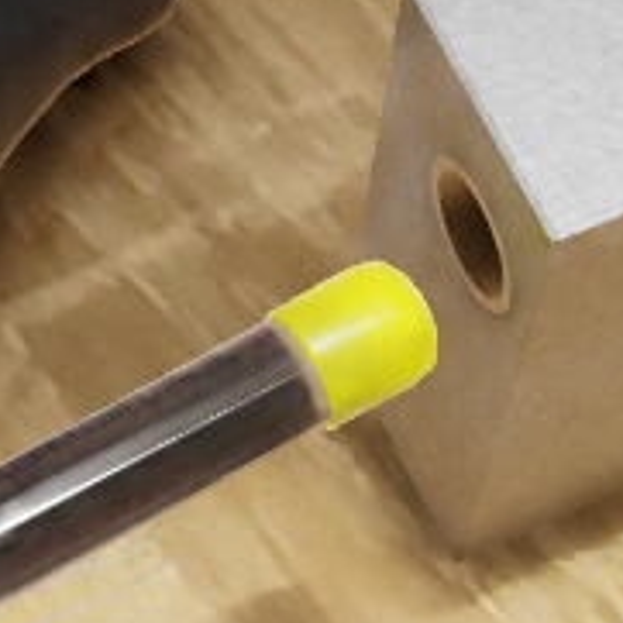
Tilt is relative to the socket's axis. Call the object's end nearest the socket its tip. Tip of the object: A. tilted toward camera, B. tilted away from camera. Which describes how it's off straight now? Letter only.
B
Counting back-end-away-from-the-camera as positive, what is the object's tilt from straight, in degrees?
-5 degrees
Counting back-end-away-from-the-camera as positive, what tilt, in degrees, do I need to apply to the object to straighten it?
5 degrees
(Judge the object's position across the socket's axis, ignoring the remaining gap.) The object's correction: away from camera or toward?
Away from the camera.
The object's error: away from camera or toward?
Toward the camera.
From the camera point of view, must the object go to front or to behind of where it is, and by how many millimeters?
To behind, 4.8 mm
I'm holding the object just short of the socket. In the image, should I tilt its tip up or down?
Down
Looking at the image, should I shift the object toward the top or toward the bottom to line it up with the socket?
Shift it toward the top of the image.
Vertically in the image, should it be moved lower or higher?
Higher
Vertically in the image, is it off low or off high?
Low
